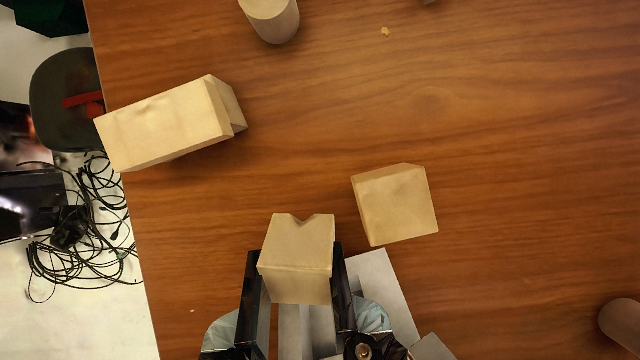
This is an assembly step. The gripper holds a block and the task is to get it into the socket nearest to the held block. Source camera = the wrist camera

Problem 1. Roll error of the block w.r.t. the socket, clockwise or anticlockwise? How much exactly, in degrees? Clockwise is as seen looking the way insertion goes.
12° clockwise
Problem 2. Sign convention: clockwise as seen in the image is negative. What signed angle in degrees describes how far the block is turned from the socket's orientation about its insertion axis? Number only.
-12
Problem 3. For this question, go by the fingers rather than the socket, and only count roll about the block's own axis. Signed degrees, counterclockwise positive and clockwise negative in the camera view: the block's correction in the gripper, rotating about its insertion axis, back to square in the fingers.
10°
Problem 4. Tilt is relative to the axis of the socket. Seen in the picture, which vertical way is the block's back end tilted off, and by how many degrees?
Up, 2°
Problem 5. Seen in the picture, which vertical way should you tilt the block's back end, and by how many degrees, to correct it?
Down, 2°
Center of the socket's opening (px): (332, 314)
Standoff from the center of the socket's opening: 20.9 mm
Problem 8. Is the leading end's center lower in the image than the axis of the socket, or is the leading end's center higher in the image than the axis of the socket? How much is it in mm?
11.5 mm higher
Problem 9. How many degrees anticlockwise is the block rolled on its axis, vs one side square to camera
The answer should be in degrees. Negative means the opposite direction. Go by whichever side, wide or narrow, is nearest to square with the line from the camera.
-16
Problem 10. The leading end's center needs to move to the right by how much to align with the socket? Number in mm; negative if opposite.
+8.2
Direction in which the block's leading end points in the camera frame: [0.06, 0.79, 0.61]
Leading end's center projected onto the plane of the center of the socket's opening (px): (317, 294)
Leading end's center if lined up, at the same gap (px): (320, 296)
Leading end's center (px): (305, 275)
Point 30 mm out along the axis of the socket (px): (314, 286)
